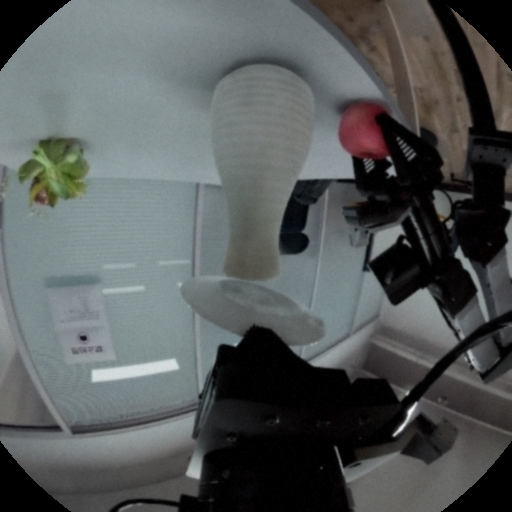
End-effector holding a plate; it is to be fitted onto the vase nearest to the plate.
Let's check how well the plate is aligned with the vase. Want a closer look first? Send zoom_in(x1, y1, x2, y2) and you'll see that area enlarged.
zoom_in(160, 190, 330, 360)
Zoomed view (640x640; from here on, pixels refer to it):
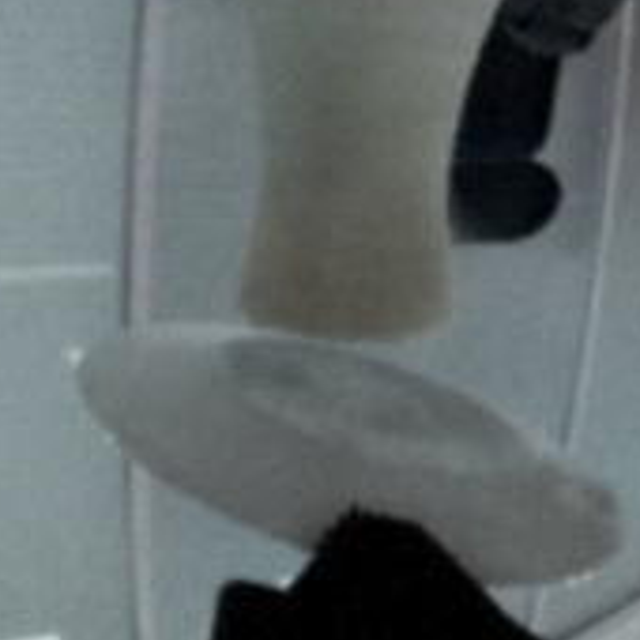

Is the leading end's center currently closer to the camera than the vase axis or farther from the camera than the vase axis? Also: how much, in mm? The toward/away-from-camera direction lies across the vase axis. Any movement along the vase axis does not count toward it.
Can't tell exactly from this view: probably between 8.0 mm closer and 7.0 mm farther. A closer look or another angle would help.

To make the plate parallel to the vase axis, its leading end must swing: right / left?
left

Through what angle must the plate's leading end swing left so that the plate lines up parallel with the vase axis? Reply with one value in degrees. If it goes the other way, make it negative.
+13

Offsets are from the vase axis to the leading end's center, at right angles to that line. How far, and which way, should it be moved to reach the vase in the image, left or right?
9.0 mm left

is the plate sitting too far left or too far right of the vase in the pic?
too far right

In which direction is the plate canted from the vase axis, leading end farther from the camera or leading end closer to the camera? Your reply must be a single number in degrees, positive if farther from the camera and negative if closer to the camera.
+5

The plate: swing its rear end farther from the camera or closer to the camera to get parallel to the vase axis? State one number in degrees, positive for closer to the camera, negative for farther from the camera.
-5
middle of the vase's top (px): (344, 307)
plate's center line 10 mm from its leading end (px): (360, 429)
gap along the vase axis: 24.6 mm
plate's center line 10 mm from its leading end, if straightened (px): (368, 430)
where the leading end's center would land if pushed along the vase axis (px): (378, 310)
